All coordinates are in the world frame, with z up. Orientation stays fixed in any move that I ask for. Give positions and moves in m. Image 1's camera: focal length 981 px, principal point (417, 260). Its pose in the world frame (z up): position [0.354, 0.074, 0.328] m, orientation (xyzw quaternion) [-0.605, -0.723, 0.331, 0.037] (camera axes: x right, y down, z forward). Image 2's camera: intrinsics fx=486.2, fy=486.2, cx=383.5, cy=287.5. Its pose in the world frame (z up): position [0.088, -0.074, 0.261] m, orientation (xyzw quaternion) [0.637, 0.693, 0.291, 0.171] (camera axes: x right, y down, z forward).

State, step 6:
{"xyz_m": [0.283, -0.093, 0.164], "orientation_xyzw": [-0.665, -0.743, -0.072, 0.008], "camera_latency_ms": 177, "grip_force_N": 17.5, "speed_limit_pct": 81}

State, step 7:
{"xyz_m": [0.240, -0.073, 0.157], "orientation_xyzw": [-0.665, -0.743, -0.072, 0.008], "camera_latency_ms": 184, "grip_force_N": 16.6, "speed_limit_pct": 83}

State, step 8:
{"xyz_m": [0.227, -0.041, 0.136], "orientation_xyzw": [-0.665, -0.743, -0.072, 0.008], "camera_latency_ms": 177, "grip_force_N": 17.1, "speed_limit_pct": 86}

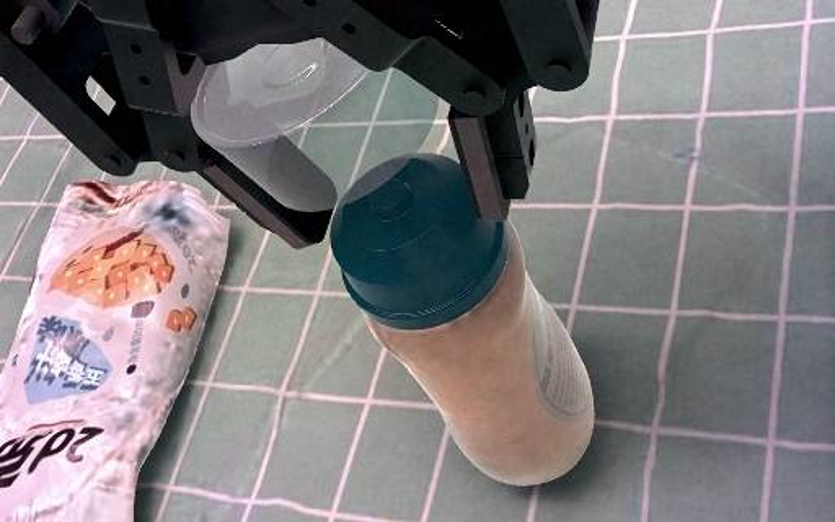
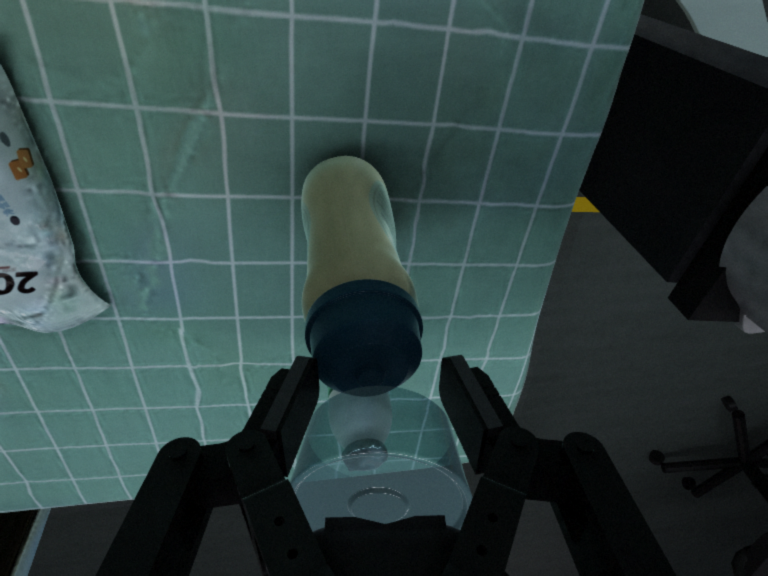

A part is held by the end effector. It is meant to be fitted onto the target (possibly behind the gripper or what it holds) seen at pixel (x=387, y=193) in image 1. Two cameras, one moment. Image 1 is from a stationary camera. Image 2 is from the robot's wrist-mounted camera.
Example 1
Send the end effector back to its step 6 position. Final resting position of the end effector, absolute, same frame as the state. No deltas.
[0.283, -0.093, 0.164]
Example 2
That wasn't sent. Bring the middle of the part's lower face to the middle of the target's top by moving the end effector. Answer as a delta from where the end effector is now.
[0.000, 0.000, -0.025]
